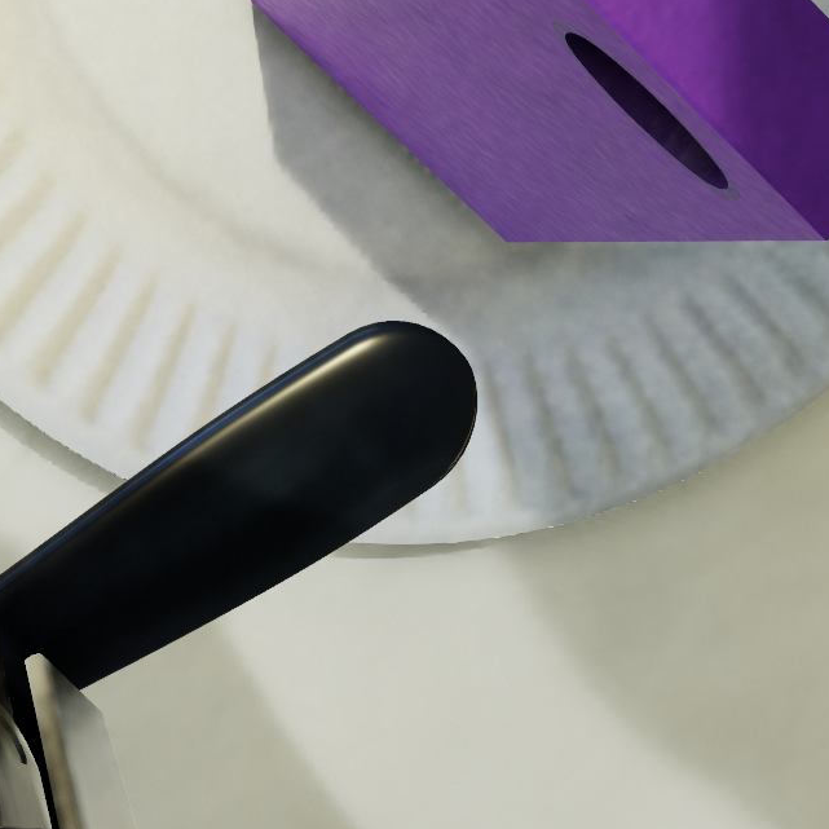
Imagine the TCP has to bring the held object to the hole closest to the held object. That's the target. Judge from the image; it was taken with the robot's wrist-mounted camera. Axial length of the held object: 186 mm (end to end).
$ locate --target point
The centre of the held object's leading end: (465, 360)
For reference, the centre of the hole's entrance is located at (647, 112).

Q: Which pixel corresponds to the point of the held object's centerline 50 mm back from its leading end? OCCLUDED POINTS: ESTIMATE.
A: (83, 608)
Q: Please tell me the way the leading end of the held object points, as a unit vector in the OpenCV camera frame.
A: [0.84, -0.54, -0.05]
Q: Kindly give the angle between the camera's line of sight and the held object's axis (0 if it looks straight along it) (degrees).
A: 78°
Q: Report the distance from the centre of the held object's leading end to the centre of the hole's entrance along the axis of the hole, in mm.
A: 32.9 mm
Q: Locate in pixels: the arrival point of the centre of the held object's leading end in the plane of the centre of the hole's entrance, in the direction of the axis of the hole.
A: (662, 125)
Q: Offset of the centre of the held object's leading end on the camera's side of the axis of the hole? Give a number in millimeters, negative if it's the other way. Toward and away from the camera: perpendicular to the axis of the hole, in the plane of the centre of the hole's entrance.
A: -0.5
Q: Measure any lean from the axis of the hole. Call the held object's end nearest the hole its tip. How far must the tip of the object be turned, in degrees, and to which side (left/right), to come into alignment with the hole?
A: 17 degrees, left
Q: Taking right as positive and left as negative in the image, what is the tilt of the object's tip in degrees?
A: 17°
